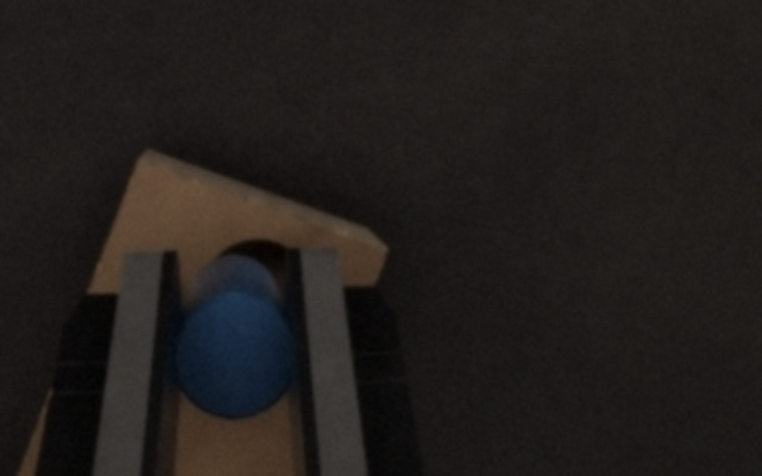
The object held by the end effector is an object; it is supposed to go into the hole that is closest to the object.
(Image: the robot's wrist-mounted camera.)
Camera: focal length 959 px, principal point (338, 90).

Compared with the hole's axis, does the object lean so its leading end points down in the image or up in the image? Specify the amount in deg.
down, 5°
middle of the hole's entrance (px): (256, 294)
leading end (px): (233, 299)
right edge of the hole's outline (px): (311, 293)
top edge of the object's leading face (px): (233, 254)
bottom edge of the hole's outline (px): (256, 349)
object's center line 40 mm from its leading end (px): (235, 342)
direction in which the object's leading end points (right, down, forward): [-0.12, 0.07, 0.99]
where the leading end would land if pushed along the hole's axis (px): (233, 296)
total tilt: 5°
